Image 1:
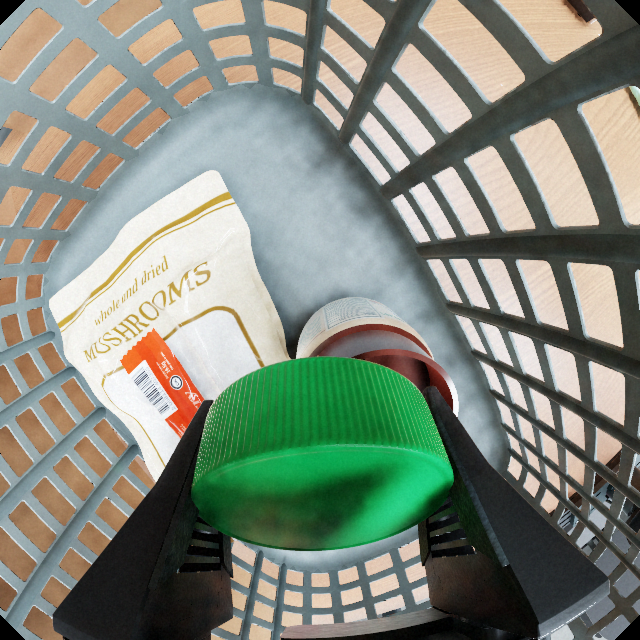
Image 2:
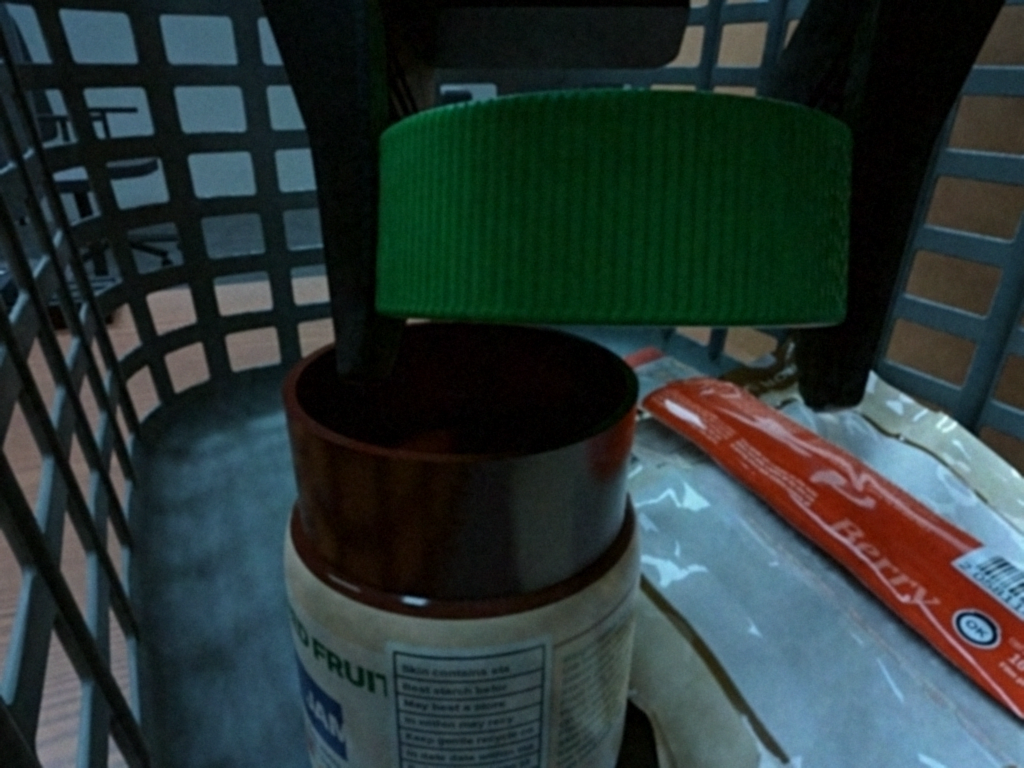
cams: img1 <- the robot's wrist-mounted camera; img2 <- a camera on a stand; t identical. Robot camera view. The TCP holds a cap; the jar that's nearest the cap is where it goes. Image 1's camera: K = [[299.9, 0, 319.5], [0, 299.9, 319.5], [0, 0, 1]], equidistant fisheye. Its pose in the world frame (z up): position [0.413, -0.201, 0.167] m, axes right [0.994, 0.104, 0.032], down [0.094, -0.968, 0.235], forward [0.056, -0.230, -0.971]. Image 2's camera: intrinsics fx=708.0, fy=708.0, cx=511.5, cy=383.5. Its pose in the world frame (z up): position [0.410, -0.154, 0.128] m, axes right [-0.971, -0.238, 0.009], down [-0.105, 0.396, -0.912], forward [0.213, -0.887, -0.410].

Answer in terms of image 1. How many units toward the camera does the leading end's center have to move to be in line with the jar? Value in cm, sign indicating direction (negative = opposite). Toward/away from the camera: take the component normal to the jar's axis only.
-0.83

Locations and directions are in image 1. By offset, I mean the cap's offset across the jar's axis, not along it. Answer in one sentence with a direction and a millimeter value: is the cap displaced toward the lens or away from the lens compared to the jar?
It is displaced 8.3 mm toward the lens.

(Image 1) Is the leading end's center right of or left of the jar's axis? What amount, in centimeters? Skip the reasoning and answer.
left, 2.09 cm

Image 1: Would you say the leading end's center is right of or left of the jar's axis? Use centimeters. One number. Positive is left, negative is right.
2.09

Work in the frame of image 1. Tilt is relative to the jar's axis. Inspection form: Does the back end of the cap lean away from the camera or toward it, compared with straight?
The back end leans 17° away from the camera.

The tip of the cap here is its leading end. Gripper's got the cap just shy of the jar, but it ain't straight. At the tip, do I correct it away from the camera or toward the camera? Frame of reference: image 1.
Away
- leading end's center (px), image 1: (318, 444)
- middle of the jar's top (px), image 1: (381, 427)
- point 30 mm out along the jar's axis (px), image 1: (404, 487)
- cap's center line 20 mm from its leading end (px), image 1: (323, 503)
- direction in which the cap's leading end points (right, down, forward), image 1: [-0.06, -0.50, 0.86]
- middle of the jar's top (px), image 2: (463, 372)
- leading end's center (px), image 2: (600, 316)
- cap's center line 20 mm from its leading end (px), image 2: (604, 181)
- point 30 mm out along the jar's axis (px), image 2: (460, 189)
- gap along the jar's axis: 1.23 cm
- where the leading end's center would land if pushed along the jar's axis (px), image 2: (596, 389)
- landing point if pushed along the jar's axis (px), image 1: (317, 422)

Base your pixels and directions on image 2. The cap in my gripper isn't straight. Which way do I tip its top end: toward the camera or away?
Toward the camera.
